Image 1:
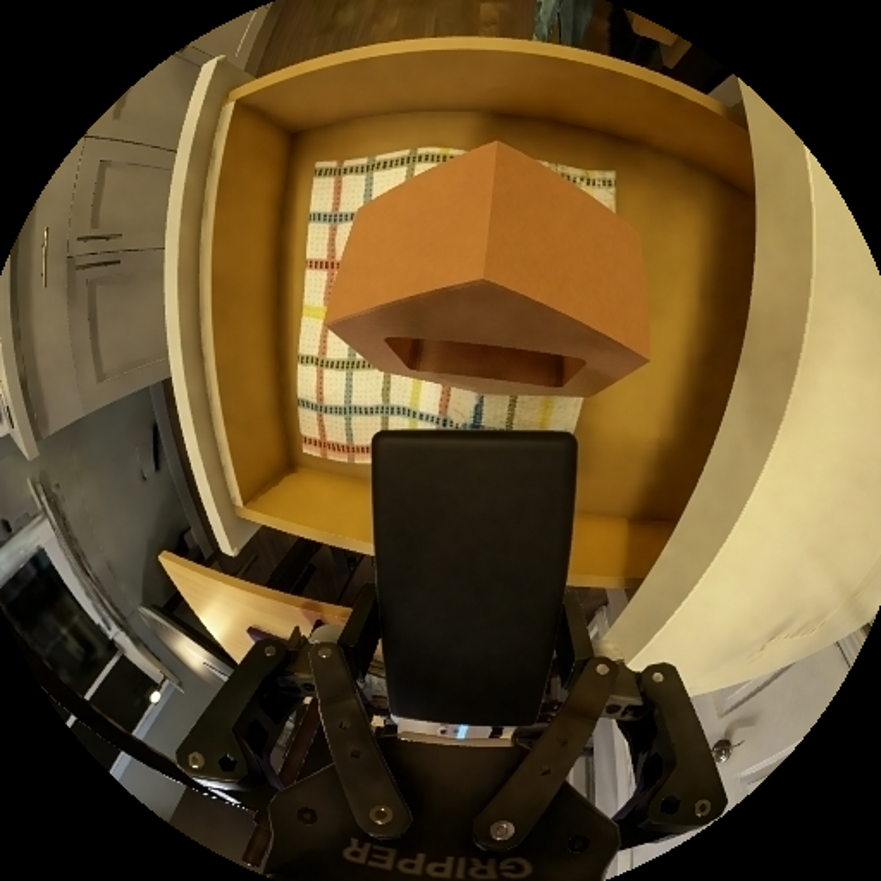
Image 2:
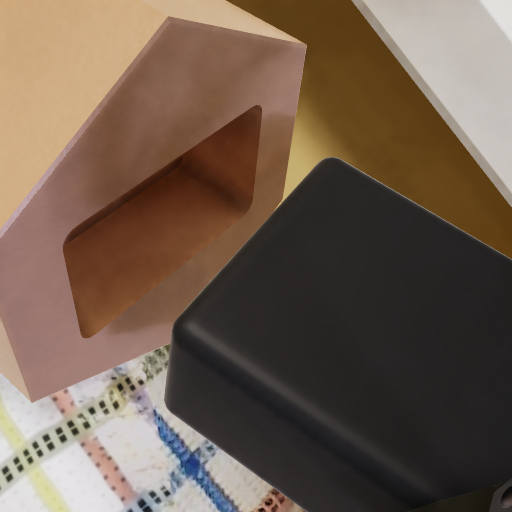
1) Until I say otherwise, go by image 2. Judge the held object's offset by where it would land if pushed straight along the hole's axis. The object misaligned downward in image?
Yes
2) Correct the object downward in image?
No
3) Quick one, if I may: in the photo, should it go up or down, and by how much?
Up, 0.7 mm
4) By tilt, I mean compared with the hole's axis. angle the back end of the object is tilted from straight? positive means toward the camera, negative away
-9°
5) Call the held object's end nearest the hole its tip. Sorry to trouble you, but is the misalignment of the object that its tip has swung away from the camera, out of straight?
No
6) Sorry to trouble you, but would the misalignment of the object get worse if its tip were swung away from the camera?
No
